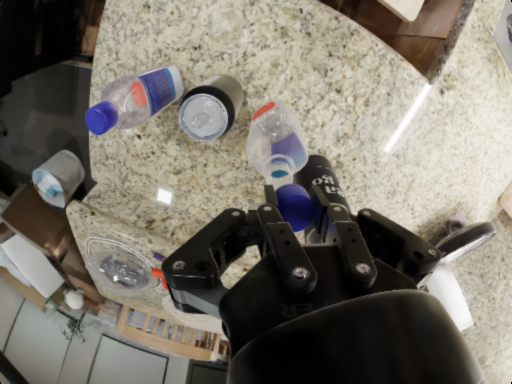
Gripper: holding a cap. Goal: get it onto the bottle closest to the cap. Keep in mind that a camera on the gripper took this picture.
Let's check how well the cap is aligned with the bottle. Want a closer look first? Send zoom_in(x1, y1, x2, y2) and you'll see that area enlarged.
zoom_in(250, 150, 350, 250)
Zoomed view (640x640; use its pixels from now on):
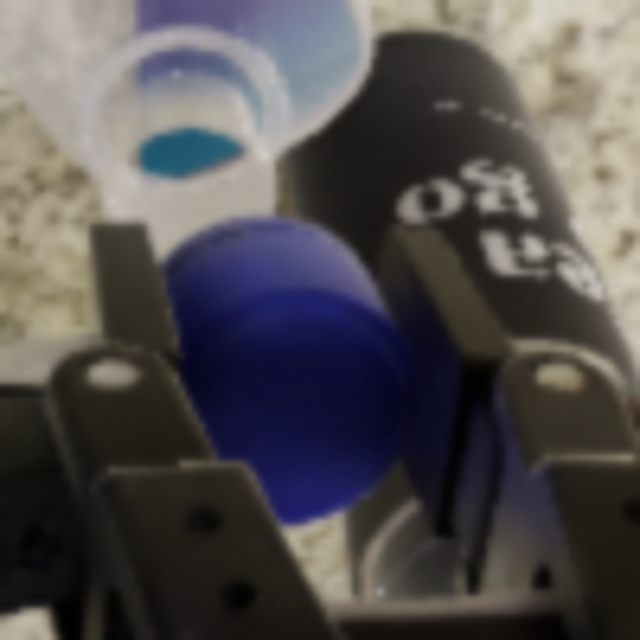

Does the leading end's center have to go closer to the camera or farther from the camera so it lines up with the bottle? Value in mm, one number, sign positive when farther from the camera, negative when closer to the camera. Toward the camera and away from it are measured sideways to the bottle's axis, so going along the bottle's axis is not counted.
1.8

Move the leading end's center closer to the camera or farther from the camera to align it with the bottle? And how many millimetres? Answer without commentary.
Farther, 1.8 mm

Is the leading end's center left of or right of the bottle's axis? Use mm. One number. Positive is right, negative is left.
7.0

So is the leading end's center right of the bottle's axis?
Yes

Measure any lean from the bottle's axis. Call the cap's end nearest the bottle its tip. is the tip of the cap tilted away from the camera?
yes

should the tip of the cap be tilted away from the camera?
no

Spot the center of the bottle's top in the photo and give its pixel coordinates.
(189, 192)

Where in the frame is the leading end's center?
(255, 330)

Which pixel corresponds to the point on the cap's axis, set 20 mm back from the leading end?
(285, 408)

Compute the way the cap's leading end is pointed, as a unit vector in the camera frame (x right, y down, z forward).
[-0.03, -0.39, 0.92]

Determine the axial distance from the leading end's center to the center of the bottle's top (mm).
33.4 mm

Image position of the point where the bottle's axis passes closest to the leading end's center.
(199, 346)

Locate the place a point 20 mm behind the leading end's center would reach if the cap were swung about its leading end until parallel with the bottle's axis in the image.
(267, 445)

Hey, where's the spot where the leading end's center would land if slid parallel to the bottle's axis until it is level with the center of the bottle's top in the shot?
(237, 177)
